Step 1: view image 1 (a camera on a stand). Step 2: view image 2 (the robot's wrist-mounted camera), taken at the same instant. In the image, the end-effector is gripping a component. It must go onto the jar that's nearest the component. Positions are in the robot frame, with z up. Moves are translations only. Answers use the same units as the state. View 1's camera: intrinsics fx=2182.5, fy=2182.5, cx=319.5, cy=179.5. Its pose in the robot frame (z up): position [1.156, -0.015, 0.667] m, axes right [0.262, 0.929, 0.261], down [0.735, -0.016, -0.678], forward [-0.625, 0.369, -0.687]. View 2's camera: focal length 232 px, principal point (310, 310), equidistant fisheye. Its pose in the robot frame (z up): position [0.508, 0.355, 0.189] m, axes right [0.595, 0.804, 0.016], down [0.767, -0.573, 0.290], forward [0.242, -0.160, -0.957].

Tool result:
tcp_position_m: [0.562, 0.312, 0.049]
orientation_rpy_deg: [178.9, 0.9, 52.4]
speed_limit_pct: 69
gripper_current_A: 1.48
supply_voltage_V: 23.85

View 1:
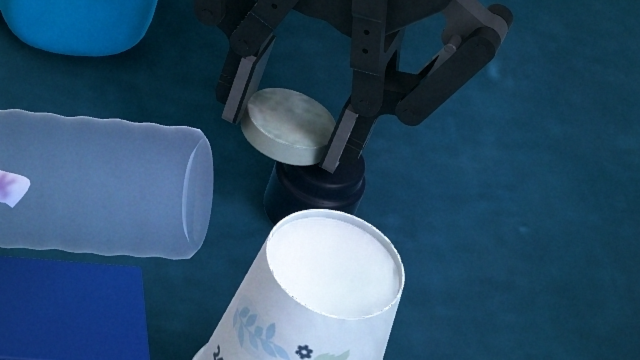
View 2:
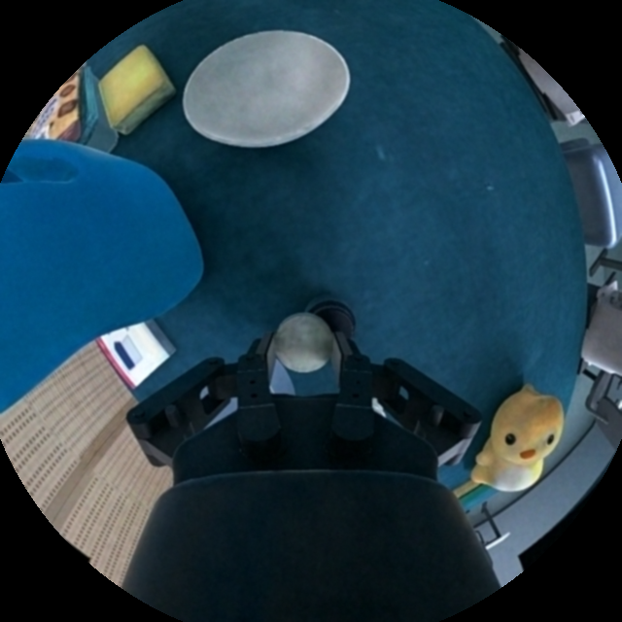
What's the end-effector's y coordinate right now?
0.312
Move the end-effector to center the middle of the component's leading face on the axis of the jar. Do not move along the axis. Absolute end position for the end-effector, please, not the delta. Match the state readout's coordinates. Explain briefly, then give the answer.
Now at [0.562, 0.312, 0.049]
Move by [0.008, 0.019, 0.000]
x: 0.562 + 0.008 = 0.570
y: 0.312 + 0.019 = 0.331
z: 0.049 + 0.000 = 0.049
Answer: [0.570, 0.331, 0.049]
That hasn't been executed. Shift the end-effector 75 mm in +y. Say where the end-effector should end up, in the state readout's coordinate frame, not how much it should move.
[0.562, 0.387, 0.049]
